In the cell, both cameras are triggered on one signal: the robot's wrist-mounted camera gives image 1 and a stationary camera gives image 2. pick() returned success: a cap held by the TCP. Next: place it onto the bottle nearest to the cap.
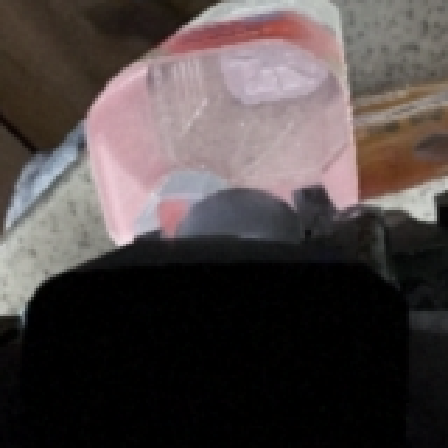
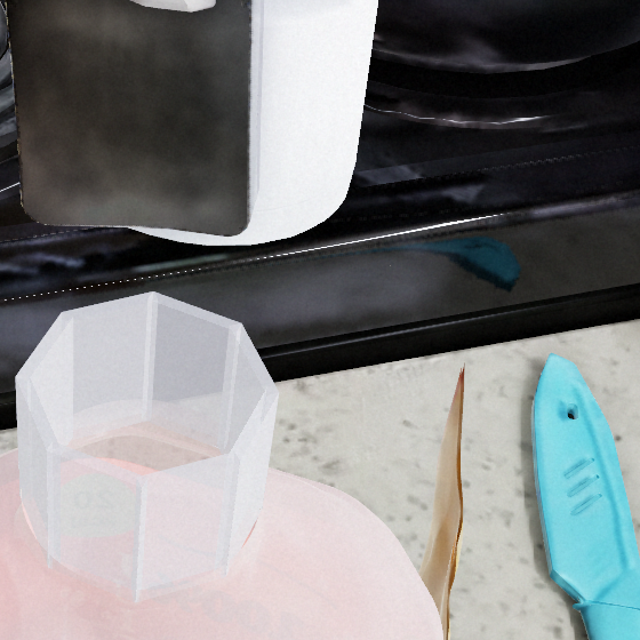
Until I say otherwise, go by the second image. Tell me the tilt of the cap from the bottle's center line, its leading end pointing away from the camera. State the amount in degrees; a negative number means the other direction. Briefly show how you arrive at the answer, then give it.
If it were straight, the cap would be seen about 50° from end-on
It's seen about 58° from end-on
Its back end leans 58 - 50 = 8° farther from the camera, so its leading end points closer to the camera
Answer: -8
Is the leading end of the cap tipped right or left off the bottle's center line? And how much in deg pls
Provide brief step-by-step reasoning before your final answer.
Leading end at (195, 153)
10 mm back along its center line: (208, 68)
If it were straight, that would be at (201, 75)
The difference has a component of 7.3 px right
At about 10.1 px/mm, that's 7.3 / 10.1 = 0.7 mm
Its back end leans asin(0.7 / 10) = 4° that way, so its leading end points left
Answer: 4° left
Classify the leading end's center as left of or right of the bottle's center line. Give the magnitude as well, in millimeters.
3.3 mm right
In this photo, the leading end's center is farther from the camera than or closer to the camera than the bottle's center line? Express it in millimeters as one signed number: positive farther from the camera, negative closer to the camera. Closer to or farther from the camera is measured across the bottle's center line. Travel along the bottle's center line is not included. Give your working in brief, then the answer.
The second image: leading end at (195, 153), bottle at (147, 384)
The first image: leading end at (240, 253), bottle at (183, 240)
Let g be the gap along the axis, d the offset away from the second image's camera, and s the offset to the right in the second image
s ≈ 3.3 mm
In the second image it looks 24.1 mm out along the axis: 0.67 g + 0.74 d - 0.01 s = 24.1
In the first image it looks -2.9 mm out along the axis: 0.43 g - 0.7 d + 0.56 s = -2.9
Solving: g = 17.0 mm, d = 17.2 mm
Answer: 17.2
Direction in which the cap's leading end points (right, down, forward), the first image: [0.01, -0.34, 0.94]
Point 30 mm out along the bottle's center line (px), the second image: (159, 163)
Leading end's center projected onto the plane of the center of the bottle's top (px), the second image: (186, 272)
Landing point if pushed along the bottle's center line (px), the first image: (248, 226)
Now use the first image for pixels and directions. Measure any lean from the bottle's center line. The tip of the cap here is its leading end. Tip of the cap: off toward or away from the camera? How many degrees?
Away, 3°
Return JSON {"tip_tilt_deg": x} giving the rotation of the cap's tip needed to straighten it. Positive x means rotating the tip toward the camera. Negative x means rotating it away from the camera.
{"tip_tilt_deg": 3}
